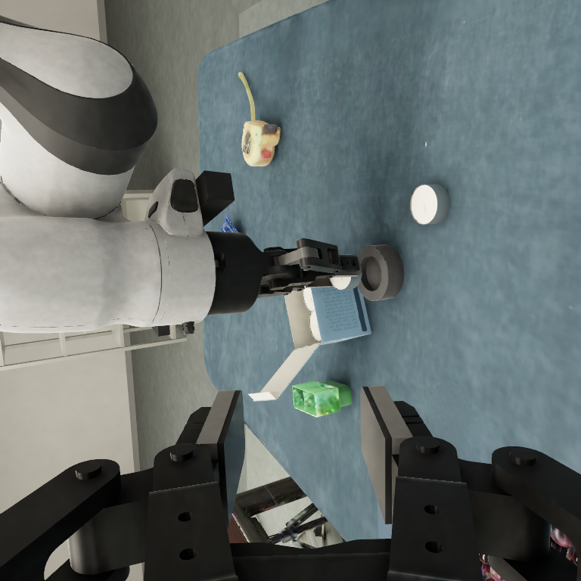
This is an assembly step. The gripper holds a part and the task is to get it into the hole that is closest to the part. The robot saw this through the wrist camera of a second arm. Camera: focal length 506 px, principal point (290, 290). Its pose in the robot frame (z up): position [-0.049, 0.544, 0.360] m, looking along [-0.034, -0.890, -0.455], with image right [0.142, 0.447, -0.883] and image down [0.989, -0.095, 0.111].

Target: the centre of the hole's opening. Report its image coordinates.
(370, 273)
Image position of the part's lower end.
(350, 271)
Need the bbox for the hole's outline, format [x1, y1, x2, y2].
[359, 255, 381, 291]
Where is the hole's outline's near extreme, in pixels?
(381, 272)
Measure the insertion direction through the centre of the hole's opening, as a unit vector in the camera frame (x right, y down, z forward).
[0.88, -0.11, 0.46]
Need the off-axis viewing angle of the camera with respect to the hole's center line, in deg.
54
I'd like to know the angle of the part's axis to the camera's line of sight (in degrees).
48
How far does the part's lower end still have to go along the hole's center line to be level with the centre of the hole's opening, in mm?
28 mm
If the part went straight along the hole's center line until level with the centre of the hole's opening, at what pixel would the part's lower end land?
(370, 269)
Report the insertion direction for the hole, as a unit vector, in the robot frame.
[0.00, 0.00, -1.00]
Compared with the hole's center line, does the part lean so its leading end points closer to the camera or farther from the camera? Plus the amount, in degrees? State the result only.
8° farther
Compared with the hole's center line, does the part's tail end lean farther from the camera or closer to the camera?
closer
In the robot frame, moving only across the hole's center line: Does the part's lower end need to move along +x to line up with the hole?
yes
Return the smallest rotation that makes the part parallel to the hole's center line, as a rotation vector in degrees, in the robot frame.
[8, 1, 0]
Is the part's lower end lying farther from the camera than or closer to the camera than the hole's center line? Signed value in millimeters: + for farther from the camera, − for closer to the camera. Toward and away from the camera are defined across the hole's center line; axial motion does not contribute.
-2
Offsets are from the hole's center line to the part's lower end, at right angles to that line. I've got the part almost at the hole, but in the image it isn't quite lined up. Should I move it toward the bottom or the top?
bottom
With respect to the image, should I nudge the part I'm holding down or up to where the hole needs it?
down
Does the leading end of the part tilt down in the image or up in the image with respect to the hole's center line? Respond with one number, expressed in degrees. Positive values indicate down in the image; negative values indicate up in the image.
+2
